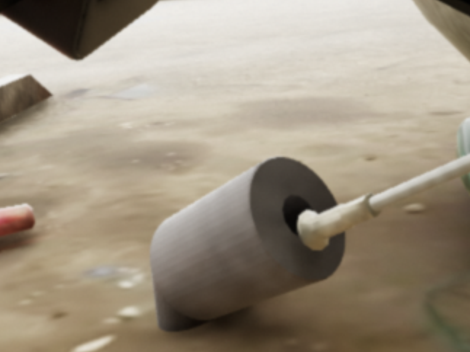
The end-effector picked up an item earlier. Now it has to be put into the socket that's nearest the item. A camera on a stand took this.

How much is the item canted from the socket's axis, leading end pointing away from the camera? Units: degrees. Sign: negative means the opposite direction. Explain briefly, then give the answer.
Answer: Leading end at (307, 233)
30 mm back along its center line: (423, 183)
If it were straight, that would be at (421, 182)
The difference has a component of 1.2 px away from the camera
At about 2.73 px/mm, that's 1.2 / 2.73 = 0.4 mm
Its rear end leans asin(0.4 / 30) = 1° that way, so its leading end points towards the camera
Answer: -1
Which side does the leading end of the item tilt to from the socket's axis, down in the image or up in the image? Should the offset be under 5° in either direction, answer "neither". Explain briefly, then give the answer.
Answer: Leading end at (307, 233)
30 mm back along its center line: (423, 183)
If it were straight, that would be at (421, 182)
The difference has a component of 1.1 px down in the image
At about 5.4 px/mm, that's 1.1 / 5.4 = 0.2 mm
Its rear end leans asin(0.2 / 30) = 0° that way
Answer: neither
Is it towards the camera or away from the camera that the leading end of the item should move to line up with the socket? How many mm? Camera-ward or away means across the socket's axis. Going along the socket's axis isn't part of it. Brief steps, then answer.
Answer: Leading end at (307, 233), socket at (299, 216)
Gap along the axis ≈ 1.7 mm
Pushed straight in, it lands at (301, 235)
Its miss has a component of 6.6 px towards the camera
Scale that way ≈ 2.86 px/mm
Offset = 6.6 / 2.86 = 2.3 mm
Answer: 2.3 mm away
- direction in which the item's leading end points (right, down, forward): [-0.58, 0.36, 0.73]
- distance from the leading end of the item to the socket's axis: 4.6 mm
